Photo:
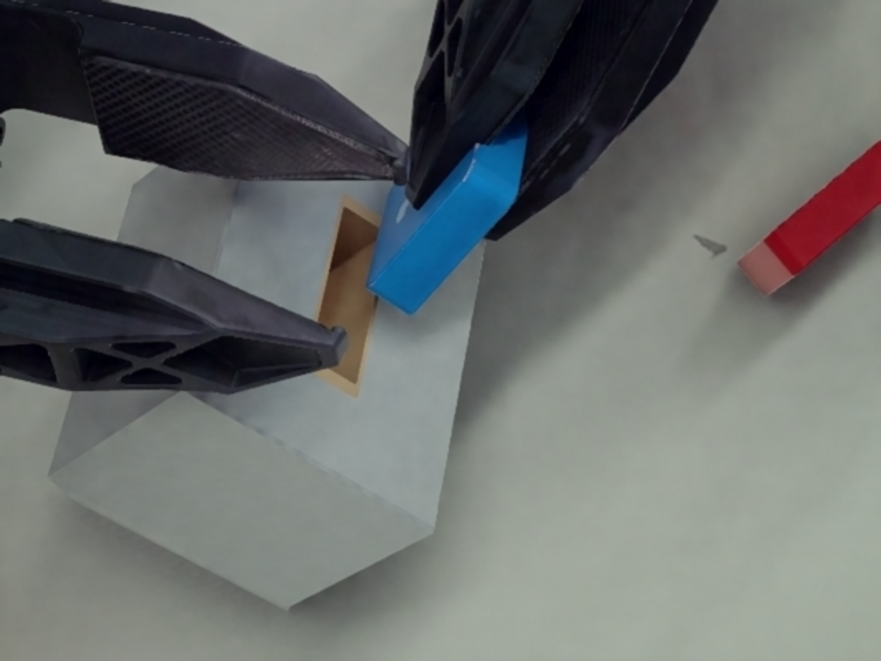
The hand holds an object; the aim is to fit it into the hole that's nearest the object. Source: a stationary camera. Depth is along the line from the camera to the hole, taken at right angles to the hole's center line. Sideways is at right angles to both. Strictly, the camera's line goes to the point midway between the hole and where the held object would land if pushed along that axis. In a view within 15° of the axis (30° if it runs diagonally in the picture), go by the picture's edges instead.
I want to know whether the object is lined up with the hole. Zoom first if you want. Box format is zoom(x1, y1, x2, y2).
zoom(110, 50, 590, 530)
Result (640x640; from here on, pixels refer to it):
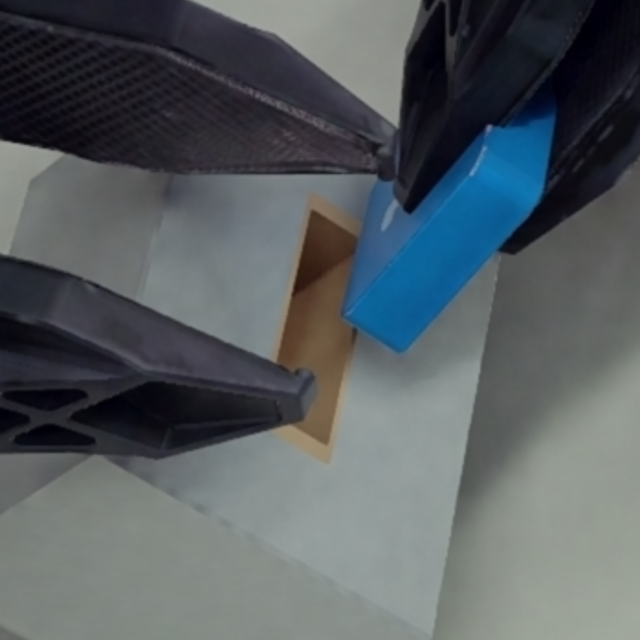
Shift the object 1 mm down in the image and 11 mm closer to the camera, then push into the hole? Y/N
No. Tilt the object's tail end 13 degrees down in the image and 9 degrees closer to the camera, pivoting on its leading end. Turn it 9 degrees counterclockwise, as seen from its tail end. Then make that move, and push it straight in.
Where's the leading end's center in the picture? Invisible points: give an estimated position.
[383, 271]
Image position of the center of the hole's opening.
[319, 325]
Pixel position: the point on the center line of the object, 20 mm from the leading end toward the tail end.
[470, 172]
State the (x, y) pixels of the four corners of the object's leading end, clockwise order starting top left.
[370, 185], [427, 222], [396, 361], [336, 323]
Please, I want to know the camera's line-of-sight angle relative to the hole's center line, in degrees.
46
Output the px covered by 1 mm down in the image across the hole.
7.8
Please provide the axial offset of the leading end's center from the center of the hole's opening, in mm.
4
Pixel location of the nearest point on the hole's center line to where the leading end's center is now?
[338, 313]
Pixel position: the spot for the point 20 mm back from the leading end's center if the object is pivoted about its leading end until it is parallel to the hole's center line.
[481, 208]
